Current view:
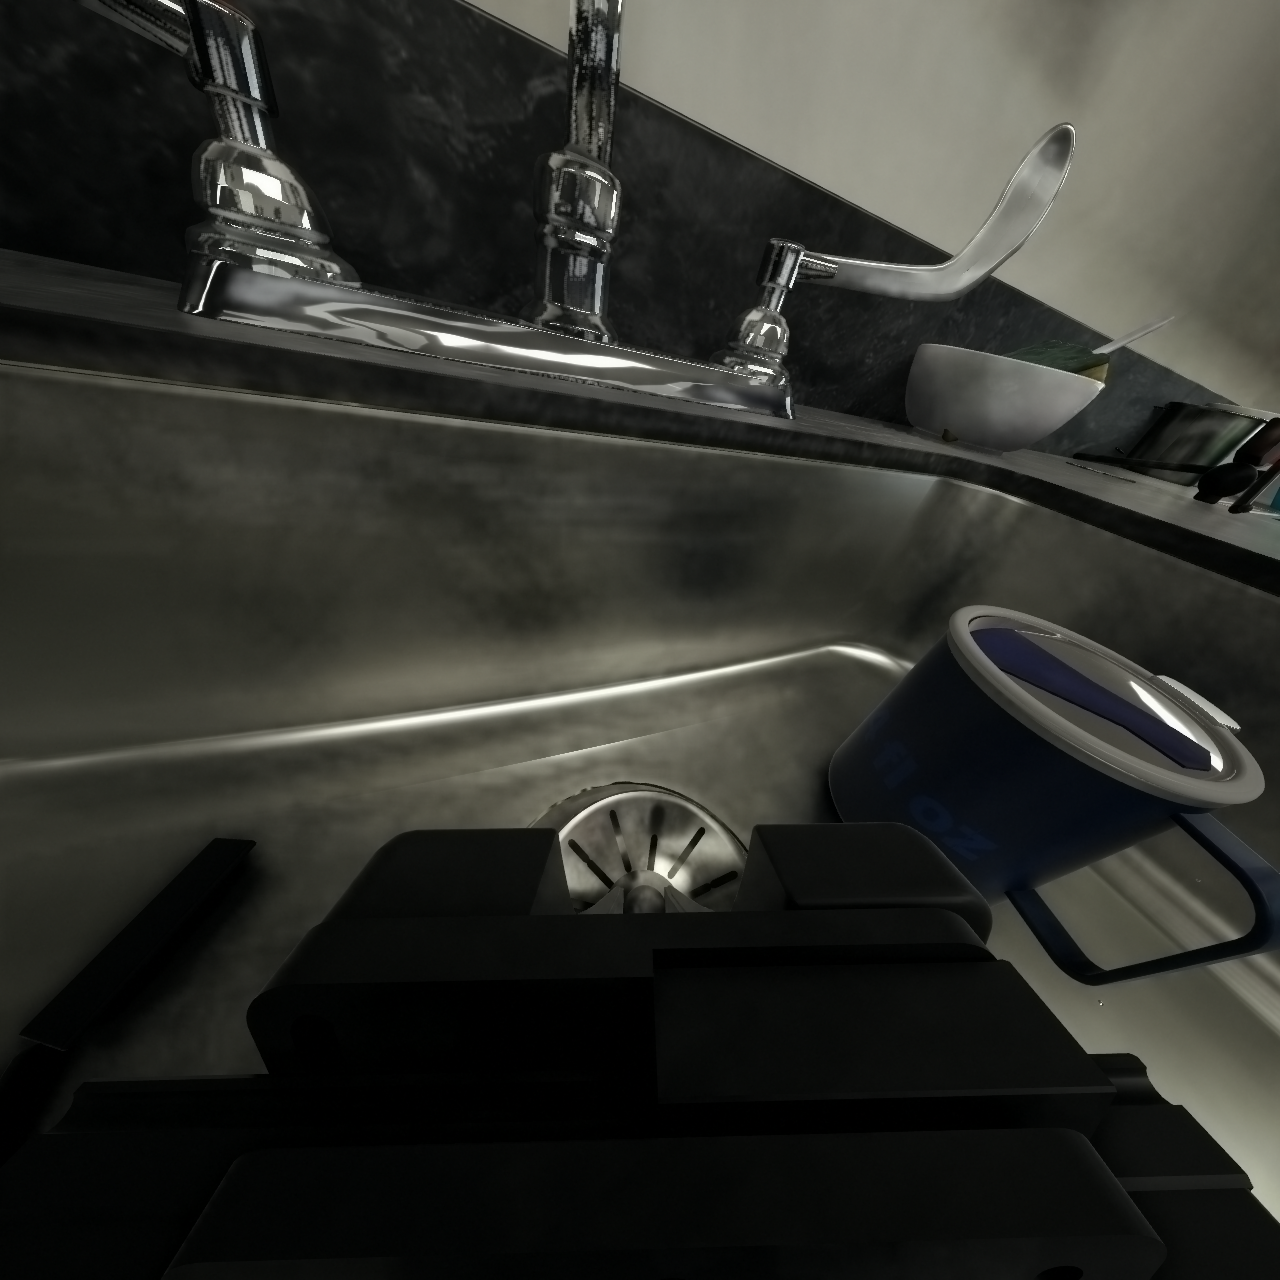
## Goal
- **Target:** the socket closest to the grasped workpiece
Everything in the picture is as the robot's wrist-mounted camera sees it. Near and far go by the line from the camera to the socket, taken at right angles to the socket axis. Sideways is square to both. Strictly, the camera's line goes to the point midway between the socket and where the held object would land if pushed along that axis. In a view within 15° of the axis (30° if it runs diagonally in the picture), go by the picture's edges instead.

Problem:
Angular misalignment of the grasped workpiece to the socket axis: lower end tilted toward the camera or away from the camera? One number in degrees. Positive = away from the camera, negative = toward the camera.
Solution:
16
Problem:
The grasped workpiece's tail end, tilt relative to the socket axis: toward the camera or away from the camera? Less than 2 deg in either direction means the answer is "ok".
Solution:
Toward
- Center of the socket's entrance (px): (640, 921)
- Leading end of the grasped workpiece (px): (642, 917)
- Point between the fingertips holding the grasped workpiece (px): (641, 897)
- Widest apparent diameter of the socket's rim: 417 px
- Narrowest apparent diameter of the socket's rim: 328 px
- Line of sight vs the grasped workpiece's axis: 3 deg
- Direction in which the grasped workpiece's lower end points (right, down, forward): [-0.03, 0.61, 0.79]
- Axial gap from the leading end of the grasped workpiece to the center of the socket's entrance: 6.0 mm
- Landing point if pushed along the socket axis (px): (639, 922)
